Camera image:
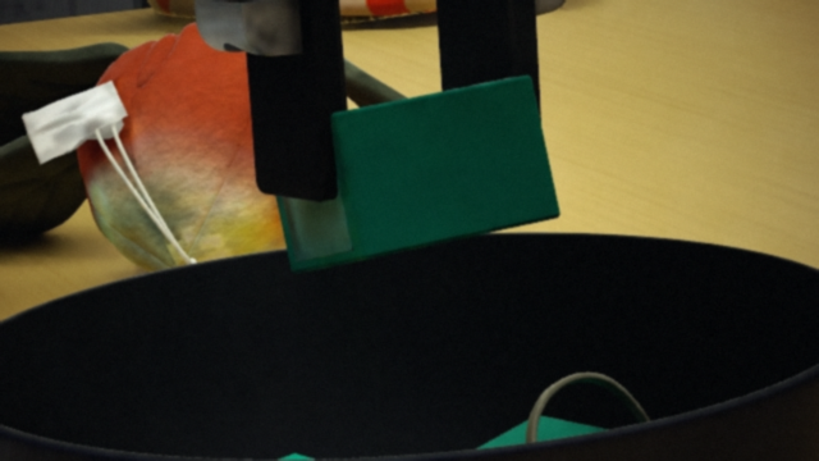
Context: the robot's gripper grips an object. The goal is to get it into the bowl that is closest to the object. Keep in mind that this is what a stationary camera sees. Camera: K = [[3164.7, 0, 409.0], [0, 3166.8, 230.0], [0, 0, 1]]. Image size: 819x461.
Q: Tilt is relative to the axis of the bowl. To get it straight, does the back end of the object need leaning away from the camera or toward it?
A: Toward the camera
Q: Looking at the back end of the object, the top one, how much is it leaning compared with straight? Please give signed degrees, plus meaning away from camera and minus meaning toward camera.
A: +11.9°
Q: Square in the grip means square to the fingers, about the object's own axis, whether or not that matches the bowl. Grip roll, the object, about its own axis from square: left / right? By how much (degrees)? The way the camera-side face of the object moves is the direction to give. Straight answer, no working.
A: 12.6° left
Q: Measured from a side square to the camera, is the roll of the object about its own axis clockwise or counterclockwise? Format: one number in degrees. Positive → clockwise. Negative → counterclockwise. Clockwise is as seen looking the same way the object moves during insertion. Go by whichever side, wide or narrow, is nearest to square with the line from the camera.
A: -23.7
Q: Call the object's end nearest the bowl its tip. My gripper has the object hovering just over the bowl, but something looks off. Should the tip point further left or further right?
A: Further left.
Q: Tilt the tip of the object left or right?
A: Left
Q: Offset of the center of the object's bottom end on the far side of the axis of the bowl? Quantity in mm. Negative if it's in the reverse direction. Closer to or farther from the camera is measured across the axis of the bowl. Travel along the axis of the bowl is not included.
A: +10
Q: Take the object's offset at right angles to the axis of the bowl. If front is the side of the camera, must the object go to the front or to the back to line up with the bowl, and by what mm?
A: To the front, 10 mm.
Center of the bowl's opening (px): (403, 331)
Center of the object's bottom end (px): (424, 246)
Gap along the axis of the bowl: 13 mm
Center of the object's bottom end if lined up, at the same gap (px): (398, 260)
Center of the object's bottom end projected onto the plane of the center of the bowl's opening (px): (429, 316)
